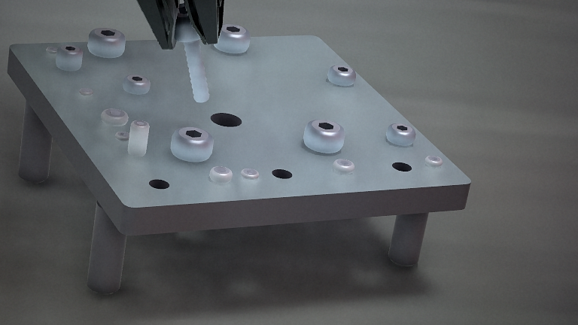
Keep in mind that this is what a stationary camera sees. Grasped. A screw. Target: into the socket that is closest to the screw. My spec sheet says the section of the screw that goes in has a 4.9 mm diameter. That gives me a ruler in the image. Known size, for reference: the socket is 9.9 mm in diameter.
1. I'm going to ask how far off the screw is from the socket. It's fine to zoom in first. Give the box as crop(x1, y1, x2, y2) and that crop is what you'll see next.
crop(110, 0, 290, 180)
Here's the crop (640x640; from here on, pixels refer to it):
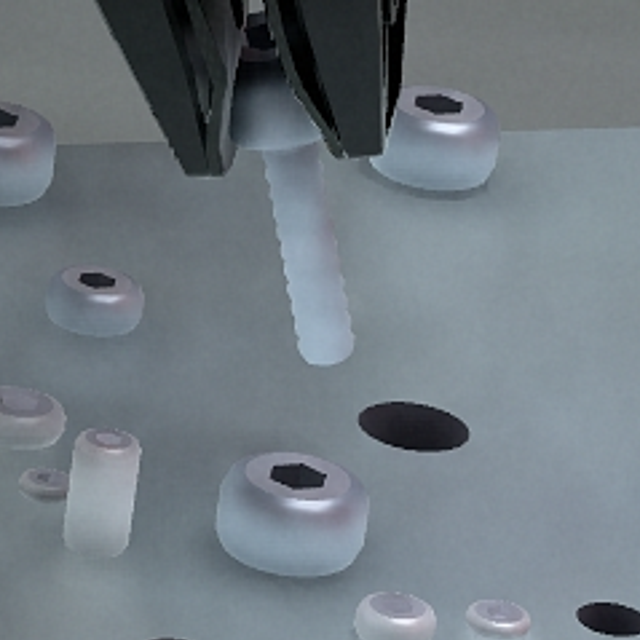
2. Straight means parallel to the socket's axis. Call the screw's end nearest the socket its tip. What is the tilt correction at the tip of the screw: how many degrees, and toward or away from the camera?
9° toward the camera
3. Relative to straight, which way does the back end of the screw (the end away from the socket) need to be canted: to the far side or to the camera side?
Far side
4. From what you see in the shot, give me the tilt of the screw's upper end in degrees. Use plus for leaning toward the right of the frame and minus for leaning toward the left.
-16°
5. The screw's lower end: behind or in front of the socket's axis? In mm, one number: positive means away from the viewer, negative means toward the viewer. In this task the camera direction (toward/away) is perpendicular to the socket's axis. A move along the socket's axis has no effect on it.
-7
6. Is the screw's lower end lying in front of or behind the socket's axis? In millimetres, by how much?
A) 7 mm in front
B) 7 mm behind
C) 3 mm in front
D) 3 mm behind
A
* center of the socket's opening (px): (413, 426)
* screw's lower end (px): (328, 351)
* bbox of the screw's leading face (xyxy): [299, 336, 356, 367]
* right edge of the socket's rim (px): (470, 435)
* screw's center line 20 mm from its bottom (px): (291, 152)
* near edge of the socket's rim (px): (410, 450)
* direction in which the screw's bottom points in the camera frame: [0.13, 0.82, 0.56]
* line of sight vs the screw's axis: 59°
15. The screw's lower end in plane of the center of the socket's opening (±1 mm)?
no
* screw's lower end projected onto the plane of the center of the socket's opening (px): (314, 444)
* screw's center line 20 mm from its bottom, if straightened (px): (359, 139)
